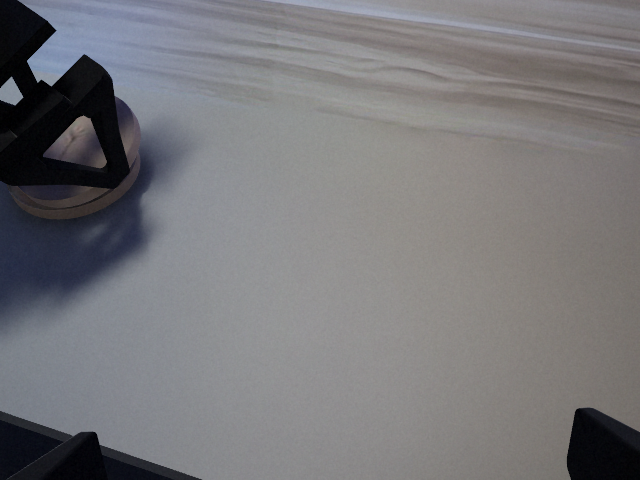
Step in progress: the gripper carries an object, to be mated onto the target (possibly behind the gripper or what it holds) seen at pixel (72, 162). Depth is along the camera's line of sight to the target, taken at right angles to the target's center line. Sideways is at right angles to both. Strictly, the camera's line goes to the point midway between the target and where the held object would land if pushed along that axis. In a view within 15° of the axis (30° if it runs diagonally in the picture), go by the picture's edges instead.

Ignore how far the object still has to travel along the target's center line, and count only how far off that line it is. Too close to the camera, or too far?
Too close.

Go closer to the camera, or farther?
Farther.

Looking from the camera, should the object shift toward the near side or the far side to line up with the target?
Far side

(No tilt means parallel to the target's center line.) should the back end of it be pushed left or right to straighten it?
right

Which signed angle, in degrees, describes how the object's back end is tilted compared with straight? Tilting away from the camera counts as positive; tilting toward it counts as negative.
-4°

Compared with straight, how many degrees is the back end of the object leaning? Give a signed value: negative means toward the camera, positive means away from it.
-4°

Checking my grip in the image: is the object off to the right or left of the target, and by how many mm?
Right, 6.8 mm
